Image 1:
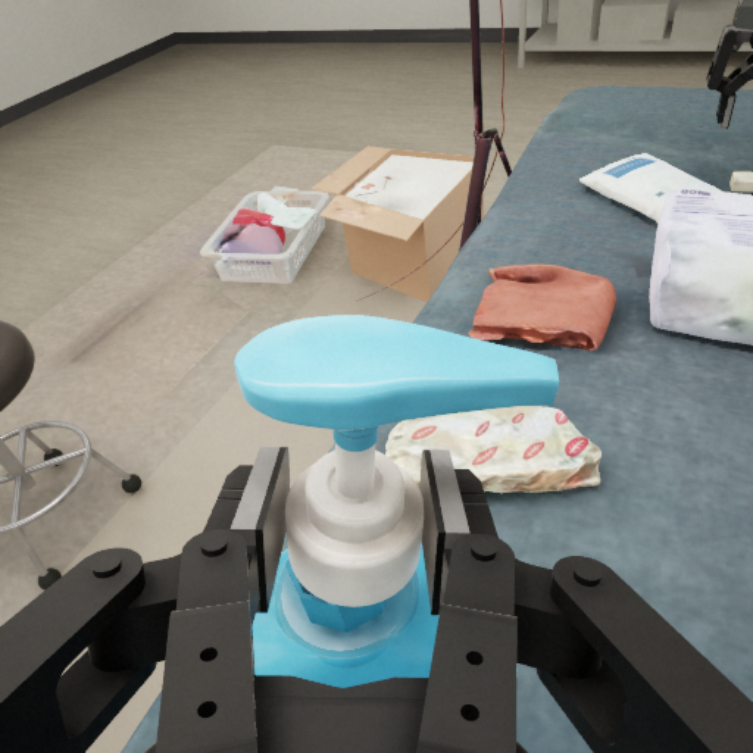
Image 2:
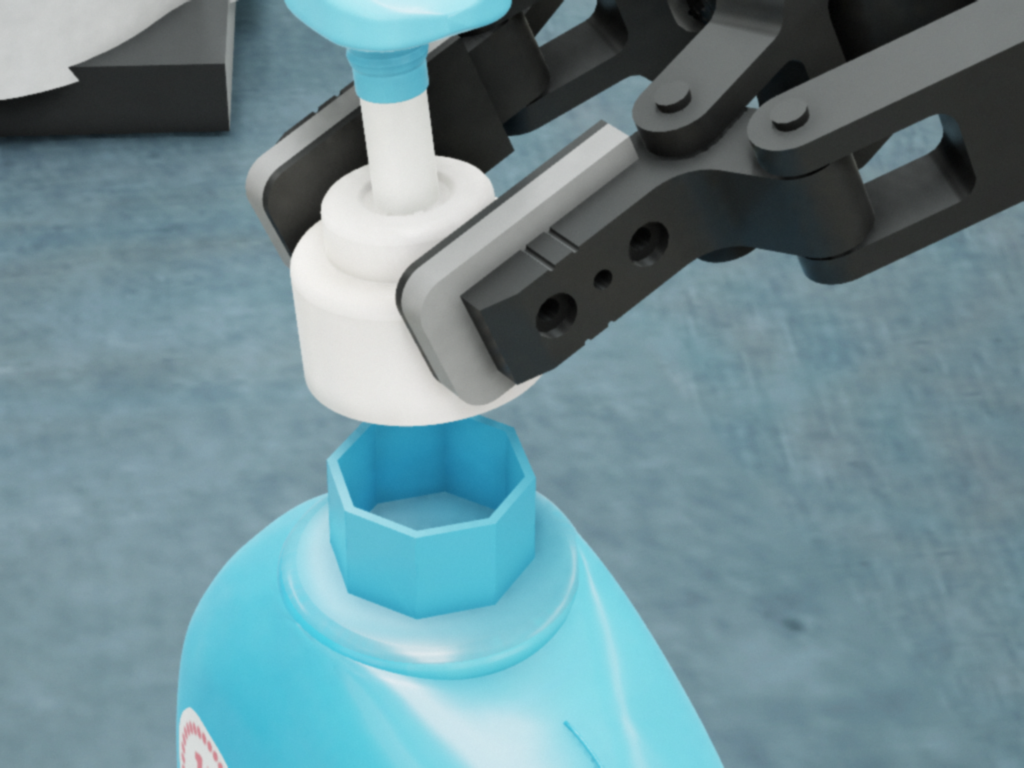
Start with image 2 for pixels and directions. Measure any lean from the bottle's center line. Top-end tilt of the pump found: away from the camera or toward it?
The top end is tilted 7° away from the camera.
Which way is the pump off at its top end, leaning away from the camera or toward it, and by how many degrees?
Away from the camera, 7°
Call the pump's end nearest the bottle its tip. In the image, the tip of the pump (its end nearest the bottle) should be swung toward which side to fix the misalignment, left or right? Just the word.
left
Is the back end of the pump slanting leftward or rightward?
It slants leftward.
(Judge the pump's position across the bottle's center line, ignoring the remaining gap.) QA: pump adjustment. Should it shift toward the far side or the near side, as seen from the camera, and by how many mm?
Near side, 8.8 mm
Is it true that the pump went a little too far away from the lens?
Yes
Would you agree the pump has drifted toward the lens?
No
